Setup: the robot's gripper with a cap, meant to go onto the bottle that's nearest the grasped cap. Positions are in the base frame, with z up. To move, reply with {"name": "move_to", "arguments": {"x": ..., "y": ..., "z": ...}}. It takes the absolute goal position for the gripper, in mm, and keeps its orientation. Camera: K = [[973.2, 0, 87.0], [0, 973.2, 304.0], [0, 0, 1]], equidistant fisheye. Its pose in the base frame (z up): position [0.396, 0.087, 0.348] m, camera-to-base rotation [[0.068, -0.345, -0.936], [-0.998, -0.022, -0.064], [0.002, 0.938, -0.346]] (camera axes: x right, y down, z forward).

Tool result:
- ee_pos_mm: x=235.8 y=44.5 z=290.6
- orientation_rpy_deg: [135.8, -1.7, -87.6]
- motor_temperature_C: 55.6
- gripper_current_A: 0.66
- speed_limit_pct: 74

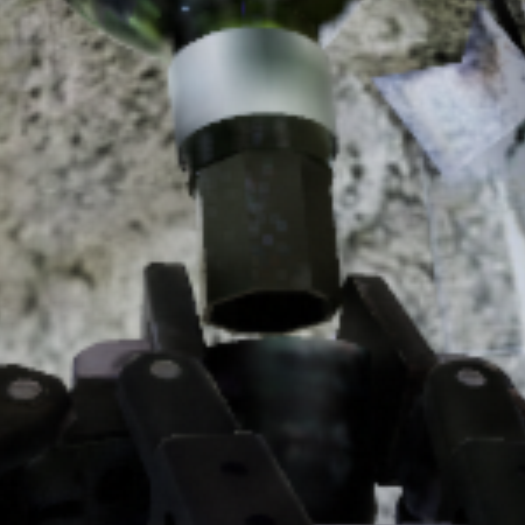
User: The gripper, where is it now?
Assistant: x=235.8 y=44.5 z=290.6
